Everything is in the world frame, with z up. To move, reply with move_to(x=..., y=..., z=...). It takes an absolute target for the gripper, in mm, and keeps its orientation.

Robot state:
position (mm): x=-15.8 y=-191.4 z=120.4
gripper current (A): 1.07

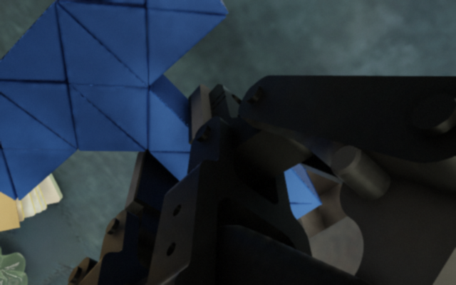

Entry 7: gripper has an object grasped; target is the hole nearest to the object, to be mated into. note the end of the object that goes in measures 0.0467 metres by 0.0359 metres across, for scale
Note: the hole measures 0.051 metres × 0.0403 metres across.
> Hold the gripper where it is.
move_to(x=-15.8, y=-191.4, z=120.4)
